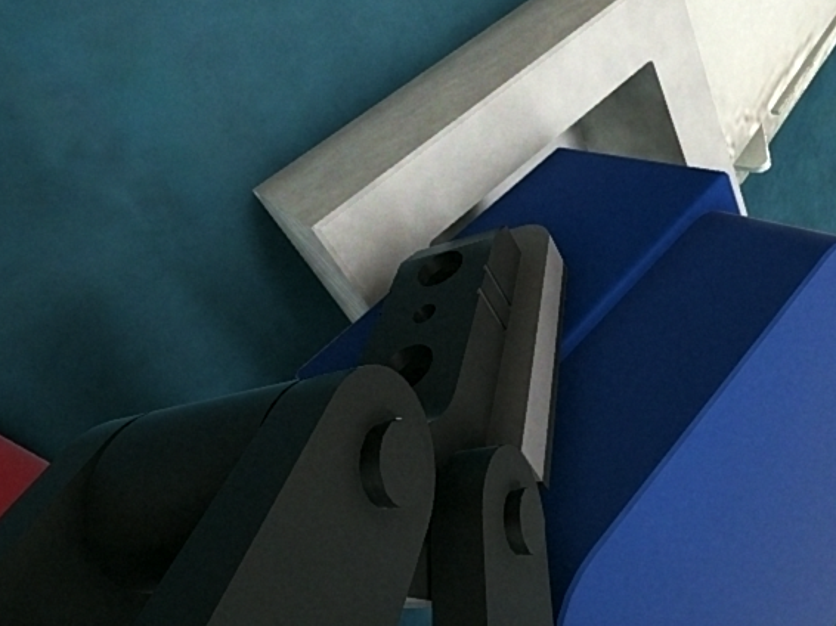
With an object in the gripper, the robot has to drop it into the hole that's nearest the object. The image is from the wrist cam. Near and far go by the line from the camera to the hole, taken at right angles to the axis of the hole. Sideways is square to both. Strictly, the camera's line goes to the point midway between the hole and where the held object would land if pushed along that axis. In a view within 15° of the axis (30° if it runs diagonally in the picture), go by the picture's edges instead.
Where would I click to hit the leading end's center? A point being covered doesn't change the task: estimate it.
[514, 364]
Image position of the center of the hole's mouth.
[605, 263]
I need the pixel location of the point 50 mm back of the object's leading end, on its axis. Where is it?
[734, 504]
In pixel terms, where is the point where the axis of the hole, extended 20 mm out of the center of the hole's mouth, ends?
[678, 289]
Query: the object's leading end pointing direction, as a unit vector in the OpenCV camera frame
[-0.57, -0.16, 0.81]
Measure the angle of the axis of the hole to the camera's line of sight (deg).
48°
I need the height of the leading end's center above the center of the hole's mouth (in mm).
2 mm
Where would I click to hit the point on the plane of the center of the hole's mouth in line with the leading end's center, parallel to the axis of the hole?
[509, 361]
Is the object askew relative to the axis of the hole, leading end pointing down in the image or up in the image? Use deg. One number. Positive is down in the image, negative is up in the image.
1
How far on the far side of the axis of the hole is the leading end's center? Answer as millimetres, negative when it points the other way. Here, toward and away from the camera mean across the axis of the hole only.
-14
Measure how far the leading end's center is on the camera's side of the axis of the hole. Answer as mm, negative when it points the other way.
14
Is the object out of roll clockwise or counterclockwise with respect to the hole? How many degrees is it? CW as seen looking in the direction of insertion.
0°
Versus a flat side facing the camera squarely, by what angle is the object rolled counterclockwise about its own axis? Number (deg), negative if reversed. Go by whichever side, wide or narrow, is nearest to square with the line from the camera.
-19
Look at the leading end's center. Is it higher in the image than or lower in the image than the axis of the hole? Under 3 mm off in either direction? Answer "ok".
Lower
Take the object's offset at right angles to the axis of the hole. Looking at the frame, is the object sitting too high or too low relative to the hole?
Too low
